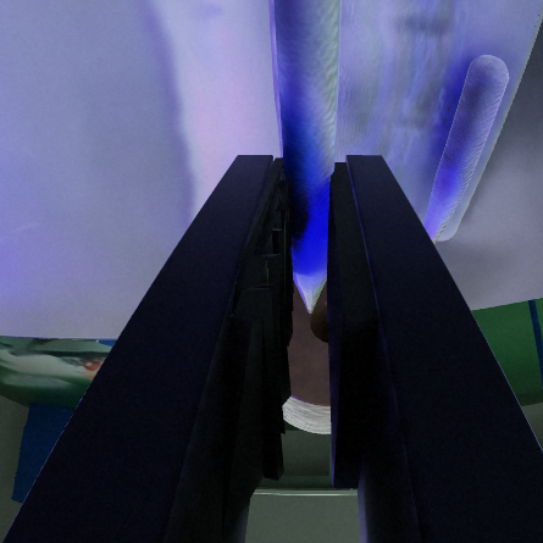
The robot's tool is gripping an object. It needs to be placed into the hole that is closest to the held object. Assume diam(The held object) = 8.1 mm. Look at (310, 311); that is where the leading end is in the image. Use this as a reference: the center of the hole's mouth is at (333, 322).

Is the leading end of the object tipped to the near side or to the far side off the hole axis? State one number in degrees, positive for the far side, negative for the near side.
-1.2

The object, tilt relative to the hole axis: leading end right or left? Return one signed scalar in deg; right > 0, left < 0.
1.0

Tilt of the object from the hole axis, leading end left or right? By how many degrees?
Right, 1.0 deg

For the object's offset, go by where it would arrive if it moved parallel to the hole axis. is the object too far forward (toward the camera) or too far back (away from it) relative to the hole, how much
too far forward, 3.2 mm

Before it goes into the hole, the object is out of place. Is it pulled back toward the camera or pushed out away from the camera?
Pulled back

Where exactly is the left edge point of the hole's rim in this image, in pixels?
(309, 320)

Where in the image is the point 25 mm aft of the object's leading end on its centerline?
(309, 260)

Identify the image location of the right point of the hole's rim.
(356, 323)

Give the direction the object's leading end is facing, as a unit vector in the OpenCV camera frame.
[0.01, 0.65, 0.76]

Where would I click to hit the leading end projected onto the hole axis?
(335, 302)

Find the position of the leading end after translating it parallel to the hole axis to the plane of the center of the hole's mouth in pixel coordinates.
(309, 330)
